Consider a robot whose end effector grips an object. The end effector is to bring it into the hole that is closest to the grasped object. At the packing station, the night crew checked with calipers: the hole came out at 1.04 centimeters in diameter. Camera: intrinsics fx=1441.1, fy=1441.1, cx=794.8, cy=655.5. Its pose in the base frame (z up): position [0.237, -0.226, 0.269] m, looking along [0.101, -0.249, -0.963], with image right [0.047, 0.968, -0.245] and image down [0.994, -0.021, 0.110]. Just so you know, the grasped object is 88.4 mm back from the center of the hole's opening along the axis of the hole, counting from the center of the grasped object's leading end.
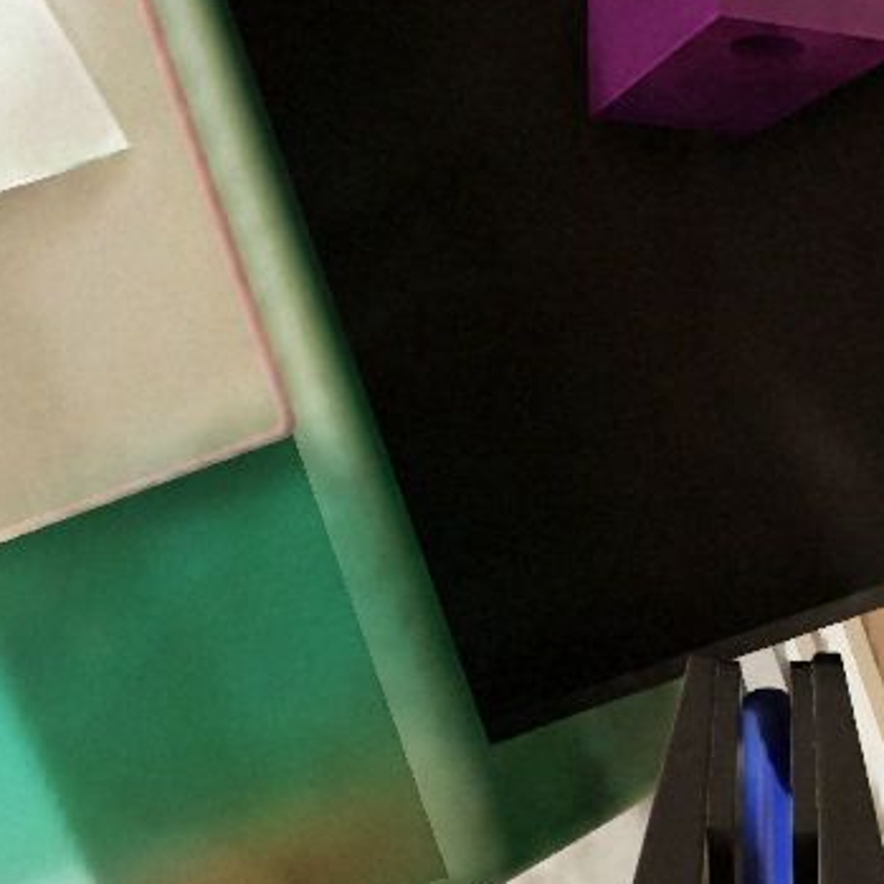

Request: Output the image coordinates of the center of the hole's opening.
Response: (767, 47)
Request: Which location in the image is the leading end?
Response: (768, 689)
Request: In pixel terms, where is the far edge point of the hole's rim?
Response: (767, 59)
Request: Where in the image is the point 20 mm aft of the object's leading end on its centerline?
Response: (766, 823)
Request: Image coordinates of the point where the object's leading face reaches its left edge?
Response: (742, 689)
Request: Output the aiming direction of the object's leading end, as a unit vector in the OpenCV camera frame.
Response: [0.02, -0.99, -0.16]
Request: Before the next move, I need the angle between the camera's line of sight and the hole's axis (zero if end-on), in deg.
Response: 74°
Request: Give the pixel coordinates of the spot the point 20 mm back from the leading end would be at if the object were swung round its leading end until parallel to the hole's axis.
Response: (768, 825)
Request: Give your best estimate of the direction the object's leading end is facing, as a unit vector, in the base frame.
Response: [-1.00, 0.08, 0.04]
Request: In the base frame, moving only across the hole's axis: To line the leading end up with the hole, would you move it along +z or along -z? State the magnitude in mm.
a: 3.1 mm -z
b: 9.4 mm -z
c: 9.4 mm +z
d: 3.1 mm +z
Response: d
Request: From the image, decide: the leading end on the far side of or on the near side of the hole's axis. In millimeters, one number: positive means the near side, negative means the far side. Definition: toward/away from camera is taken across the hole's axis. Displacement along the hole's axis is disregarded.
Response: -3.1
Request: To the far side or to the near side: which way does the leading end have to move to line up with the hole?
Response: Near side
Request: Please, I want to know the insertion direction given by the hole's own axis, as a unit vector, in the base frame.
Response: [-1.00, 0.05, 0.00]
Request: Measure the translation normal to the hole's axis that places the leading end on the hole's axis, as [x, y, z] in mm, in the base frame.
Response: [0.0, 0.5, 3.1]
